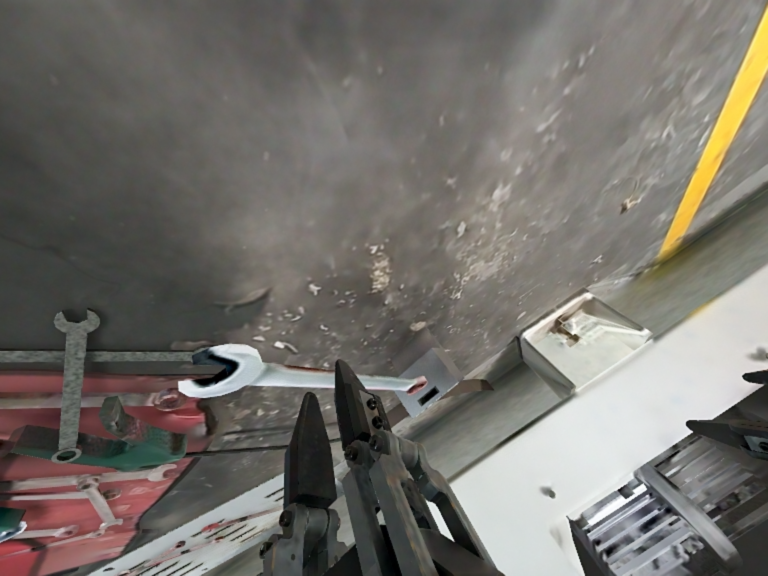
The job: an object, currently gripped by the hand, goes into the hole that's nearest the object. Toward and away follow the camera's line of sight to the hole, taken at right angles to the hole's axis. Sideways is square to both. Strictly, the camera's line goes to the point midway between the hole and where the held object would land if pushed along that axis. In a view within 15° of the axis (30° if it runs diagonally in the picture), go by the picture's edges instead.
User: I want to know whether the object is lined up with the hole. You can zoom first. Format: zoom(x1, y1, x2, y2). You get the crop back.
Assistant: zoom(370, 320, 470, 420)
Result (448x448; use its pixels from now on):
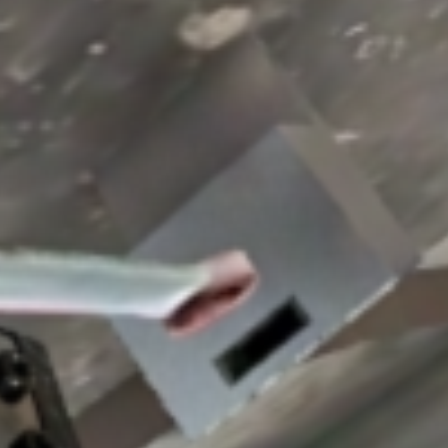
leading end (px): [228, 295]
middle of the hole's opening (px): [261, 341]
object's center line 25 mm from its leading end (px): [179, 292]
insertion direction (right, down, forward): [0.44, 0.19, 0.88]
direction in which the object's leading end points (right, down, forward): [0.53, 0.31, 0.79]

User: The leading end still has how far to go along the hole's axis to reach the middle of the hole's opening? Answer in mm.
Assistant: Unclear at this size: about 22 to 57 mm. A closer look would settle it.
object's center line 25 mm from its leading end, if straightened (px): [191, 310]
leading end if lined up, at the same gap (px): [216, 366]
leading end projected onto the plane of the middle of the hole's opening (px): [272, 277]

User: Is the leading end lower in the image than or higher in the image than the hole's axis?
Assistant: higher

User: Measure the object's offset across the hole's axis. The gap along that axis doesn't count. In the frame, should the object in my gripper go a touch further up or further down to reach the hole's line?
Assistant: down

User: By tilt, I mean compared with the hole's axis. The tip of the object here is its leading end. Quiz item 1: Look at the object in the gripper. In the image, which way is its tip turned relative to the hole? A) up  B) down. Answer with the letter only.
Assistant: B

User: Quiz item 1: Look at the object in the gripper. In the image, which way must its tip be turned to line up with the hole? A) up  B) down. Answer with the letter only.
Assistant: A

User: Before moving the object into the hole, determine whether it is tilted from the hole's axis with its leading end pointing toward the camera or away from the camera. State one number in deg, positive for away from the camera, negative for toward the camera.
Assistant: -2

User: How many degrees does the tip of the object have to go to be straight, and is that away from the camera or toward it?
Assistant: 2°, away from the camera

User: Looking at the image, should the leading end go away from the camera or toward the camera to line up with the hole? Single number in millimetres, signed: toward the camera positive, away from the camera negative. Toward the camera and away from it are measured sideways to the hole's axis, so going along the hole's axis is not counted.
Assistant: -10.0

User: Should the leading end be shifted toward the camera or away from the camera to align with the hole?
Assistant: away
